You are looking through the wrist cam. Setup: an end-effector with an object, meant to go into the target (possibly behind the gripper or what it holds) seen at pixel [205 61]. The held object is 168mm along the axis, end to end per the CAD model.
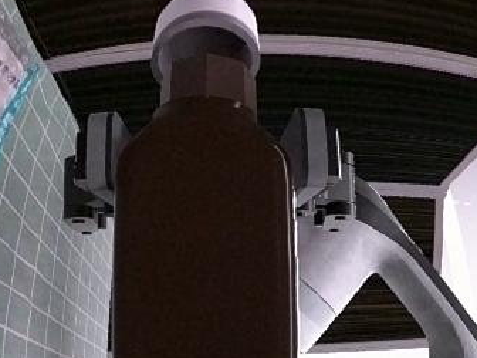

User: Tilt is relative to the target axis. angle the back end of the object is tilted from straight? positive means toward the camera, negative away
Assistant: -14°
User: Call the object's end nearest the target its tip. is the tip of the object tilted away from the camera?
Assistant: no
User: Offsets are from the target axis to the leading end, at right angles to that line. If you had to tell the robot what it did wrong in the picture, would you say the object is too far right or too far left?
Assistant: I'd say it's too far right.
